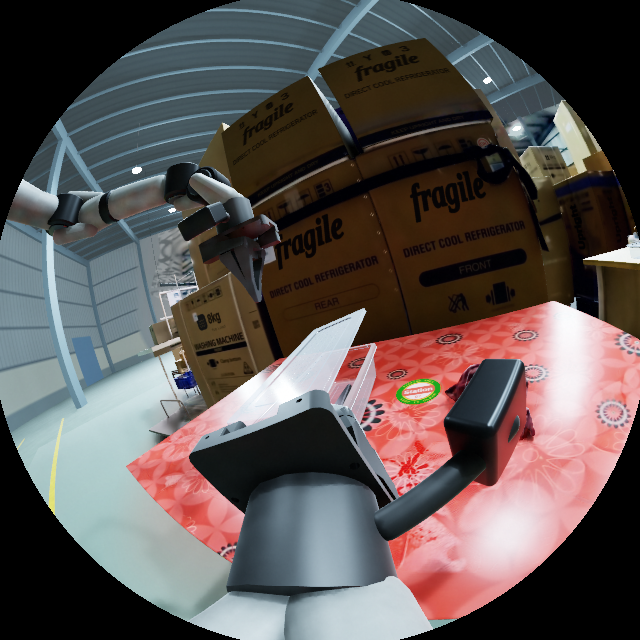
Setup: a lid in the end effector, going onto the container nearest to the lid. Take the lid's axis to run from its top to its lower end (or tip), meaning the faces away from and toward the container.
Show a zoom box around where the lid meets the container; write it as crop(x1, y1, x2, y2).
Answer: crop(160, 300, 400, 540)
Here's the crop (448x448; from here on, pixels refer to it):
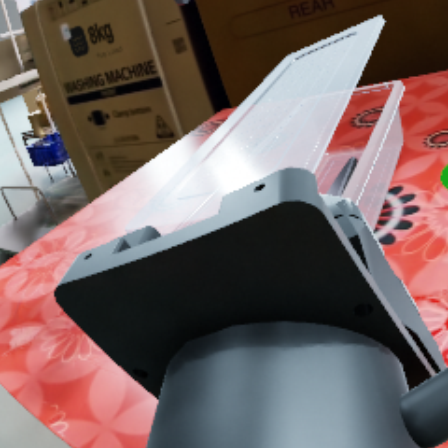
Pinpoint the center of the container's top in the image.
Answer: (306, 151)
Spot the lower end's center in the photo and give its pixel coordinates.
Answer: (290, 103)
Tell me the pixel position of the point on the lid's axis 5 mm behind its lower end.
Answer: (287, 97)
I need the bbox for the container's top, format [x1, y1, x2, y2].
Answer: [140, 79, 403, 277]
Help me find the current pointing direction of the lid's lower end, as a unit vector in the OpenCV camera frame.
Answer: [0.47, 0.87, 0.14]
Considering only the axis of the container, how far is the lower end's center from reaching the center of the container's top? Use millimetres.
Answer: 40.8 mm
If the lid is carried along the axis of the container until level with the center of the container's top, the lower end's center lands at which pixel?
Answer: (306, 151)
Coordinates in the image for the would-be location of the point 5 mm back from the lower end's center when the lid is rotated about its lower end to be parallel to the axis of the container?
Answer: (288, 97)
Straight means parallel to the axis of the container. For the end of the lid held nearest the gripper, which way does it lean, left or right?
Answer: left
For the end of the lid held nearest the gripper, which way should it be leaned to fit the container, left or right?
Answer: right
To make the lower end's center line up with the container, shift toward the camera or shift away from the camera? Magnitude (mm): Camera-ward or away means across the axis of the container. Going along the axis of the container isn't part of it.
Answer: Can't tell exactly from this view: somewhere between 12.0 mm toward and 4.0 mm away. A closer look or another angle would help.
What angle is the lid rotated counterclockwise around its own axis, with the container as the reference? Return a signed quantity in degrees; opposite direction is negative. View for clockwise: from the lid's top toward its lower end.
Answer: 1
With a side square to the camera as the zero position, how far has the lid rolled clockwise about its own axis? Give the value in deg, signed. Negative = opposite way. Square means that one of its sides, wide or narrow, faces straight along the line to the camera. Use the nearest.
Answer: 31
